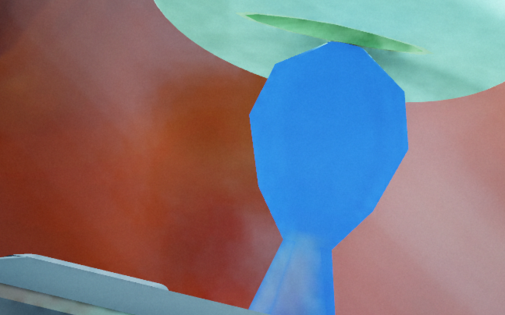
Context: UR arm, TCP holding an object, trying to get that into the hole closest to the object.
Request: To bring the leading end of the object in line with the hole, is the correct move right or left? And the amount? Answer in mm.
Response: left, 3 mm
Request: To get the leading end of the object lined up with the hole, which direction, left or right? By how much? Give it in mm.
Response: left, 3 mm
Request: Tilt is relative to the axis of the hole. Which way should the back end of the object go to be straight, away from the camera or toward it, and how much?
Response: Toward the camera, 2.2 degrees.
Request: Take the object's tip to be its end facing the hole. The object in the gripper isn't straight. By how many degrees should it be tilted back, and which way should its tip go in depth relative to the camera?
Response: 2.2°, tip away from the camera
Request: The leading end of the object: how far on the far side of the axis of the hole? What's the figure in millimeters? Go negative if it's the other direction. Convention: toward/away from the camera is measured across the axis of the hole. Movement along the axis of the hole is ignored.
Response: 2
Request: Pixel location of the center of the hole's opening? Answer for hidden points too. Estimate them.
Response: (334, 32)
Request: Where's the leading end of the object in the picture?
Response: (346, 46)
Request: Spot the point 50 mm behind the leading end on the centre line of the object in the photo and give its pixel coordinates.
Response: (297, 278)
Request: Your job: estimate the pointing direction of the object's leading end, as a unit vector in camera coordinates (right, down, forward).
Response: [0.21, -0.96, 0.19]
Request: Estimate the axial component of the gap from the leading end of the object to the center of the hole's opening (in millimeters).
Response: 2 mm
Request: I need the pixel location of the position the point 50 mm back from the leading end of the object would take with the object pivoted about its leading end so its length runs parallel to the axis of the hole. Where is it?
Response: (298, 277)
